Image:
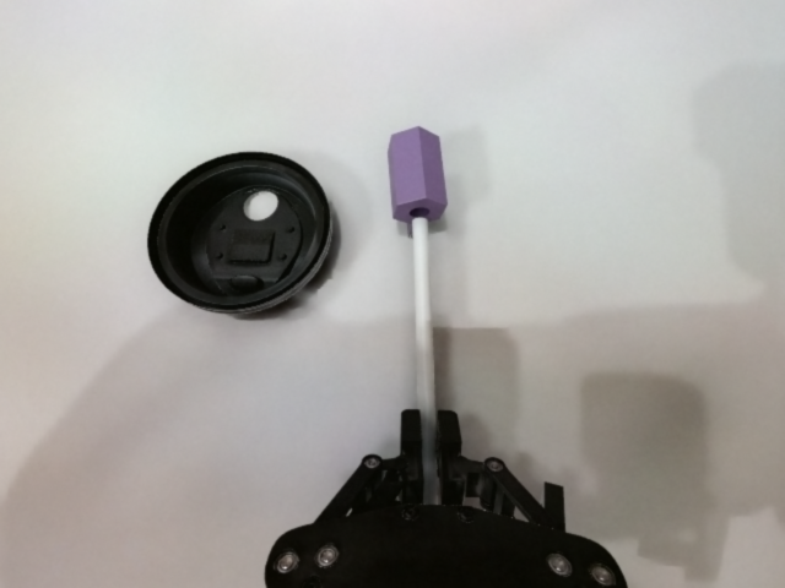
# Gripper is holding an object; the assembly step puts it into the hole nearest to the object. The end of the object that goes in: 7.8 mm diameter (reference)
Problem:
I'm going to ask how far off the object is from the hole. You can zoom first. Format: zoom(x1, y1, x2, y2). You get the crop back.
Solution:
zoom(340, 160, 470, 290)
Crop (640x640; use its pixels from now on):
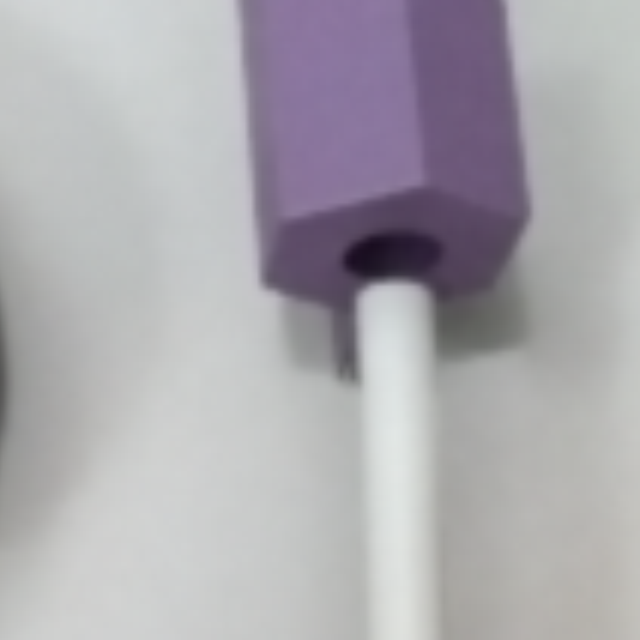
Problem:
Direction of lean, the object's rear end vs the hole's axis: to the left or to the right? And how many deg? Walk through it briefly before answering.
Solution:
Leading end at (395, 298)
30 mm back along its center line: (402, 581)
If it were straight, that would be at (423, 581)
The difference has a component of 21.2 px to the left
At about 10.43 px/mm, that's 21.2 / 10.43 = 2.0 mm
Its rear end leans asin(2.0 / 30) = 4° that way, so its leading end points to the right
Answer: left, 4°
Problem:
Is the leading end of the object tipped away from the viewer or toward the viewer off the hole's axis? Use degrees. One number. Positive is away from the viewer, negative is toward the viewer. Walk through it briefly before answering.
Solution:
If it were straight, the object would be seen about 64° from end-on
It's seen about 63° from end-on
Its rear end leans 64 - 63 = 1° toward the viewer, so its leading end points away from the viewer
Answer: +1
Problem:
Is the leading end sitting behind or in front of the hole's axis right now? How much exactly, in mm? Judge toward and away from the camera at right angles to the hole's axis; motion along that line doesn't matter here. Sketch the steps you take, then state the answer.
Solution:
Leading end at (395, 298), hole at (392, 256)
Gap along the axis ≈ 1.0 mm
Pushed straight in, it lands at (394, 289)
Its miss has a component of 33.3 px away from the viewer
Scale that way ≈ 4.63 px/mm
Offset = 33.3 / 4.63 = 7.2 mm
Answer: behind, 7.2 mm
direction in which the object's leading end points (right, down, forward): [0.00, -0.96, 0.29]
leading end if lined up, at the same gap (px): (393, 265)
